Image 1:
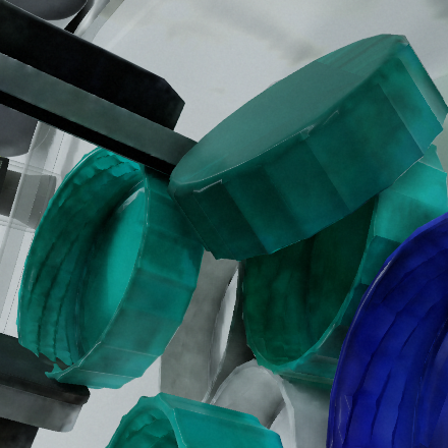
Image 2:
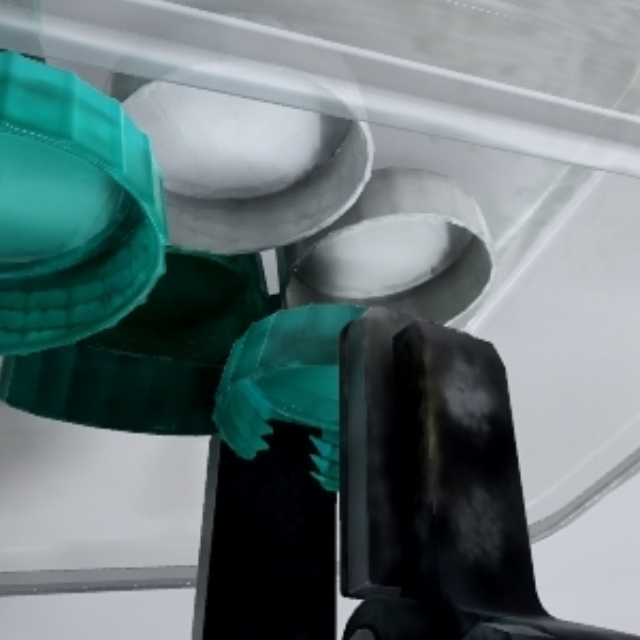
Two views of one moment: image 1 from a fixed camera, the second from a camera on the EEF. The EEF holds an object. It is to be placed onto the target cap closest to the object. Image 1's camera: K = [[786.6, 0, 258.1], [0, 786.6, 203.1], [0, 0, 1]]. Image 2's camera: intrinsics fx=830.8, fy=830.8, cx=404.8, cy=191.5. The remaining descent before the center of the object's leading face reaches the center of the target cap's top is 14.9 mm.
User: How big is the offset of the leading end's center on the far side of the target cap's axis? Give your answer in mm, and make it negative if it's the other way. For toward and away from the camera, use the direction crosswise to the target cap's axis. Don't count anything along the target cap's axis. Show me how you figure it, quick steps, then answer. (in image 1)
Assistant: Image 1: leading end at (137, 275), target cap at (195, 318)
Image 2: leading end at (349, 371), target cap at (390, 286)
Let g be the gap along the axis, d the offset away from image 1's camera, and s the offset downward in image 1
s ≈ -5.1 mm
In image 1 it looks 11.4 mm out along the axis: 0.95 g + 0.32 d + 0.01 s = 11.4
In image 2 it looks -9.8 mm across the axis (right is positive): 0.85 d + 0.53 s = -9.8
Solving: g = 14.9 mm, d = -8.3 mm
Answer: -8.3

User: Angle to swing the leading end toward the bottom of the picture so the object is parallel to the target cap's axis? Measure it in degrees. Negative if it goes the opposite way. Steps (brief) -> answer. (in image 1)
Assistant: Leading end at (137, 275)
10 mm back along its center line: (87, 258)
If it were straight, that would be at (81, 261)
The difference has a component of 3.7 px toward the top of the picture
At about 6.05 px/mm, that's 3.7 / 6.05 = 0.6 mm
Its tail end leans asin(0.6 / 10) = 3° that way, so its leading end points toward the bottom of the picture
Answer: -3

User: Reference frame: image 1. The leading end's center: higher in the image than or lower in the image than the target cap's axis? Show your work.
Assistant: Leading end at (137, 275), target cap at (195, 318)
Gap along the axis ≈ 14.9 mm
Pushed straight on, it lands at (216, 295)
Its miss has a component of 27.8 px toward the top of the picture
Scale that way ≈ 5.5 px/mm
Offset = 27.8 / 5.5 = 5.1 mm
Answer: Higher

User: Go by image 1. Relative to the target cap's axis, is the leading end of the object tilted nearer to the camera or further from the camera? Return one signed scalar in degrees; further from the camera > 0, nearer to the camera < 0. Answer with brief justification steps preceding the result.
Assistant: If it were straight, the object would be seen about 76° from end-on
It's seen about 61° from end-on
Its tail end leans 76 - 61 = 15° nearer to the camera, so its leading end points further from the camera
Answer: 15
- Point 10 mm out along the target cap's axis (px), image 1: (144, 306)
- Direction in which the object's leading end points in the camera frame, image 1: [0.74, 0.33, 0.58]
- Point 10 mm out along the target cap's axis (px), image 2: (401, 333)
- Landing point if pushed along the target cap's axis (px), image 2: (337, 298)
